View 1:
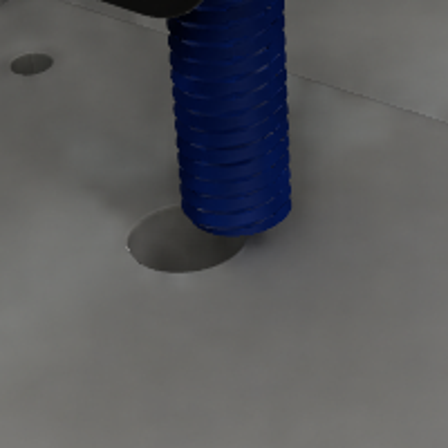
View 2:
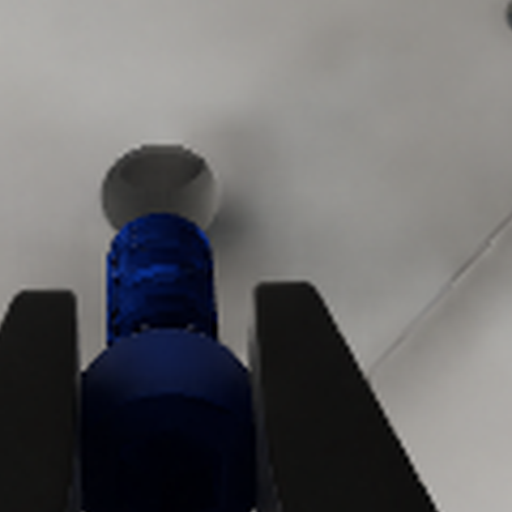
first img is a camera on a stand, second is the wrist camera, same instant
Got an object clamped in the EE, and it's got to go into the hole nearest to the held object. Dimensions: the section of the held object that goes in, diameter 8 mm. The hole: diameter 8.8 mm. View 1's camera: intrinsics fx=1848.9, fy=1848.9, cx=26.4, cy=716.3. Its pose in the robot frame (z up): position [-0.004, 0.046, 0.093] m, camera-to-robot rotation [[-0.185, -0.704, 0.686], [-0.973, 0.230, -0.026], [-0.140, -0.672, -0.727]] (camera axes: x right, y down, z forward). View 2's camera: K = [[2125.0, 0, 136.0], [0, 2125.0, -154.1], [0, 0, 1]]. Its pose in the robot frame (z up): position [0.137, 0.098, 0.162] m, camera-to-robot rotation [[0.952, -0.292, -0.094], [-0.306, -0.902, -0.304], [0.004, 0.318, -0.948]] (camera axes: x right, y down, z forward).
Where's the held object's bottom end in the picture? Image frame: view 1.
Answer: (236, 207)

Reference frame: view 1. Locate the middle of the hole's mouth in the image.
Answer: (186, 236)

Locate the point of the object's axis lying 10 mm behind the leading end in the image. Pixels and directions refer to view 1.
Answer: (229, 82)

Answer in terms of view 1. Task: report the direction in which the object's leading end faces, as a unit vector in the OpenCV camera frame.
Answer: [0.13, 0.68, 0.72]

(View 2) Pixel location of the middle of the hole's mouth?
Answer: (160, 196)

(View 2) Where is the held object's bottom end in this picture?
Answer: (159, 255)

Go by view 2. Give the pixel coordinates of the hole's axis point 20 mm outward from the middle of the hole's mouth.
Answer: (164, 335)

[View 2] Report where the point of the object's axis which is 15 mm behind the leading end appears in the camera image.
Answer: (164, 363)

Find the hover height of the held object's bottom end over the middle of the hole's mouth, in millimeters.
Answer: 2.3 mm

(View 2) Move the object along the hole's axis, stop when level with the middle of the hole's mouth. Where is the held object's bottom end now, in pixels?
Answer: (159, 241)

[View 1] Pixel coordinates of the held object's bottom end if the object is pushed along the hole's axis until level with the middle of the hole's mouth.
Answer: (238, 234)

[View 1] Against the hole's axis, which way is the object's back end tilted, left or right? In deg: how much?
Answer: 0°
